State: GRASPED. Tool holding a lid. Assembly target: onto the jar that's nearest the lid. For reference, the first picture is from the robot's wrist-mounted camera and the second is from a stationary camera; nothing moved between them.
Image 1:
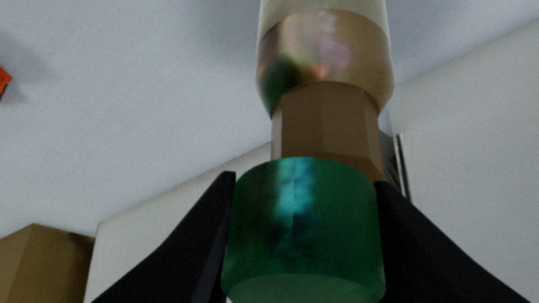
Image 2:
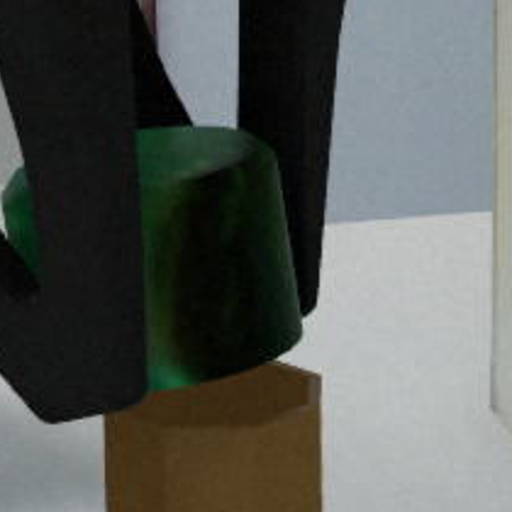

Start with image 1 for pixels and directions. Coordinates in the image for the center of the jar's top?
(326, 180)
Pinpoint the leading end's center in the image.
(304, 198)
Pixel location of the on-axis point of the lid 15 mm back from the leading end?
(304, 262)
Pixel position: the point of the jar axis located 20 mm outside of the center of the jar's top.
(330, 264)
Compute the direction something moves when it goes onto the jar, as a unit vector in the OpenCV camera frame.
[0.03, -0.86, 0.51]
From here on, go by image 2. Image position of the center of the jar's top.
(212, 389)
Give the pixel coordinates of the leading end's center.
(166, 350)
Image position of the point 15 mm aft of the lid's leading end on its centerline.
(148, 225)
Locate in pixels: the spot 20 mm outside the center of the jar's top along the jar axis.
(207, 224)
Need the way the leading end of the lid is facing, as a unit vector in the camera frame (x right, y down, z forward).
[0.14, 0.95, 0.27]
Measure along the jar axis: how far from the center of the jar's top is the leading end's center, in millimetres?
6.1 mm
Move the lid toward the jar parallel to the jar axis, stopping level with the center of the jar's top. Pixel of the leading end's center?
(168, 400)
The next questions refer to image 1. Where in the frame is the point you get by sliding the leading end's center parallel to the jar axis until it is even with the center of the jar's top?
(303, 174)
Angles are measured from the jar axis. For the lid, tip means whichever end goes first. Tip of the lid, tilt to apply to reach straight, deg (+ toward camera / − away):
7°
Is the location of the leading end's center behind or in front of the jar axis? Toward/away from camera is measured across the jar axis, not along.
in front
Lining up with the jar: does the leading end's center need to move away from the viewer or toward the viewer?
away
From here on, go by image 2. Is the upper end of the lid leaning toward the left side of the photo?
Yes
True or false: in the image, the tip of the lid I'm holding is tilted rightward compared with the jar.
True
